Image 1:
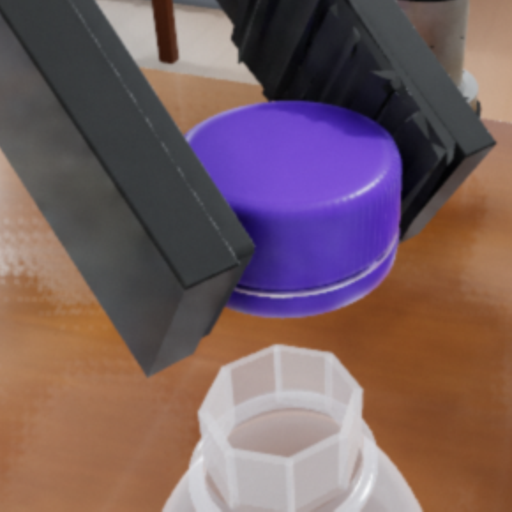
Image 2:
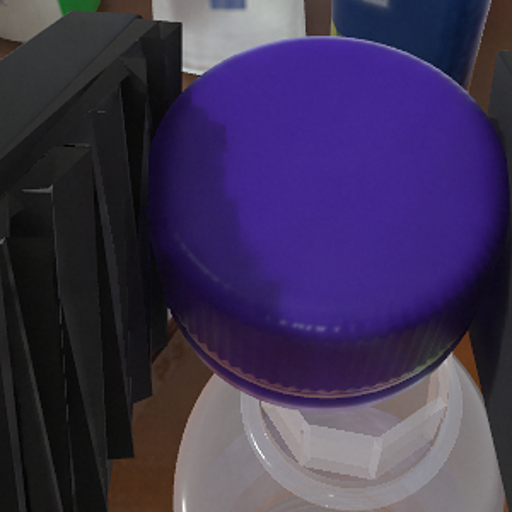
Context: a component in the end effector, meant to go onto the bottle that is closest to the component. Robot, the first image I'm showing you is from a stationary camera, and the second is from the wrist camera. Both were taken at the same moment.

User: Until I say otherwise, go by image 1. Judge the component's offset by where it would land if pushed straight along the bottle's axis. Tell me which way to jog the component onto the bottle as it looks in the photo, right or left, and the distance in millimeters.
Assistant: Left, 2.4 millimeters

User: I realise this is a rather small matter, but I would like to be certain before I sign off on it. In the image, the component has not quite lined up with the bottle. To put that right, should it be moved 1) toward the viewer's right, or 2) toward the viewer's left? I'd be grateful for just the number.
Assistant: 2

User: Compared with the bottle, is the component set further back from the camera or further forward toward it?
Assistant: Further back

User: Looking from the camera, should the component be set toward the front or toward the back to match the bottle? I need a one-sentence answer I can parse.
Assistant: It should be set toward the front.
